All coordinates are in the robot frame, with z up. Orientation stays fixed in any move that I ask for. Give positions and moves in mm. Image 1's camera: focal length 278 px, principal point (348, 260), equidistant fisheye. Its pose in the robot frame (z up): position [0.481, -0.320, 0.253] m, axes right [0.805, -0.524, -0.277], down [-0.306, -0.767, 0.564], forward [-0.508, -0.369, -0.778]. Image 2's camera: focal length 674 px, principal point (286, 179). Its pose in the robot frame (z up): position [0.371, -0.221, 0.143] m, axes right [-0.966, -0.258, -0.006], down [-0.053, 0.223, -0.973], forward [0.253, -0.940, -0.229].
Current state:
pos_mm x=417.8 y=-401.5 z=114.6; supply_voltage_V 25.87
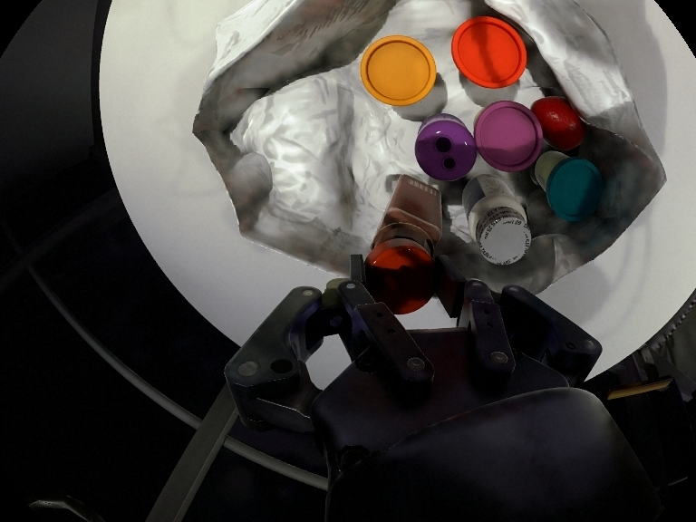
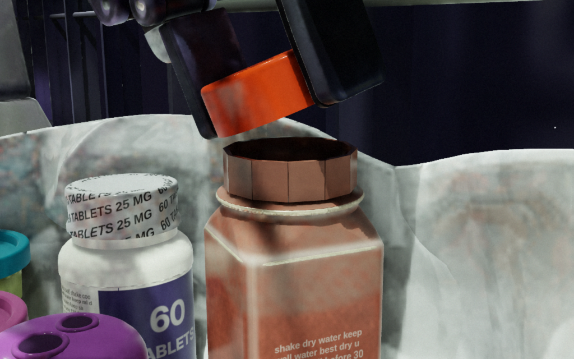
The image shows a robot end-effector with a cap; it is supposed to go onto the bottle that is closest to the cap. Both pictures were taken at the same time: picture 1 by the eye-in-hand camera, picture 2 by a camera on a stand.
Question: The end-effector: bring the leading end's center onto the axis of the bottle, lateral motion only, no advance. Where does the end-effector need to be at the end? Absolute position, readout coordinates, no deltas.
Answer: x=418.0 y=-401.1 z=114.6
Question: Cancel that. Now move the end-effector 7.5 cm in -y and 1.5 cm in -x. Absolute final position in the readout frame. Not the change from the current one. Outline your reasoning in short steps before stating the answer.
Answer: Now at x=417.8 y=-401.5 z=114.6
Move by x=-15.0 y=-75.0 z=0.0
x: 417.8 - 15.0 = 402.8
y: -401.5 - 75.0 = -476.5
z: 114.6 + 0.0 = 114.6
So: x=402.8 y=-476.5 z=114.6
